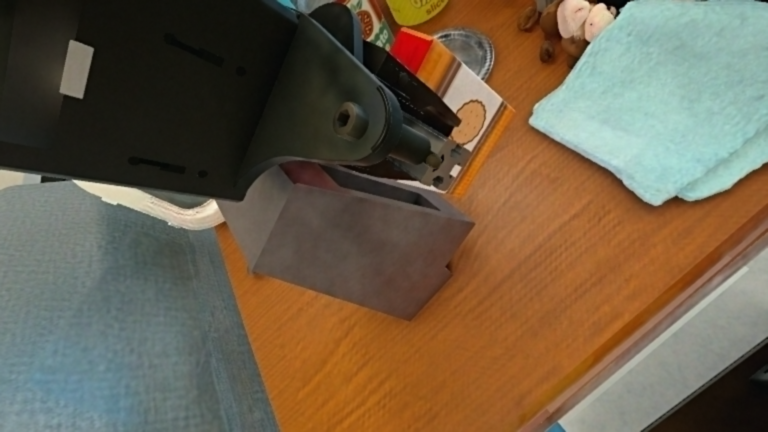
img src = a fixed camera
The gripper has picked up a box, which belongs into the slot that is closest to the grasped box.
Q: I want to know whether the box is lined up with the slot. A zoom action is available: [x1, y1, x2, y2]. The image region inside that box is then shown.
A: [260, 20, 500, 260]
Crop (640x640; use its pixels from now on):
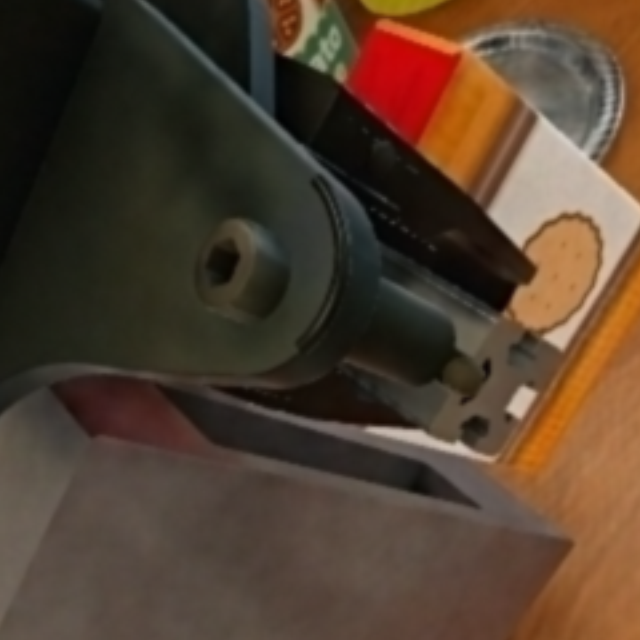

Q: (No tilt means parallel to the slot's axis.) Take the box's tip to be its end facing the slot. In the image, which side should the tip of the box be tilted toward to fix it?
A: Left

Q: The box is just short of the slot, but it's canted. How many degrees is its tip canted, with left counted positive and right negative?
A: -2°

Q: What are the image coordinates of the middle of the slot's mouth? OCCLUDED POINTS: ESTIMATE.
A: x=343, y=455

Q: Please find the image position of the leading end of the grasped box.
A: x=400, y=424

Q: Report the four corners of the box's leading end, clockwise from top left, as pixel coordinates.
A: x=212, y=354, x=478, y=432, x=539, y=476, x=279, y=412

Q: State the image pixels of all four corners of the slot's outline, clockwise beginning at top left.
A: x=150, y=381, x=426, y=462, x=485, y=510, x=212, y=444

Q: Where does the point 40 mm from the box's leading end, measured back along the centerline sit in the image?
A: x=529, y=198

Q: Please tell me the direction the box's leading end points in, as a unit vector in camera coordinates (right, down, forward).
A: [-0.46, 0.83, 0.32]

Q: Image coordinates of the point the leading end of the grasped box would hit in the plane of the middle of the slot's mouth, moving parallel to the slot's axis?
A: x=370, y=474

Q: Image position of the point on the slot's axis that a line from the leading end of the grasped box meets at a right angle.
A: x=372, y=406
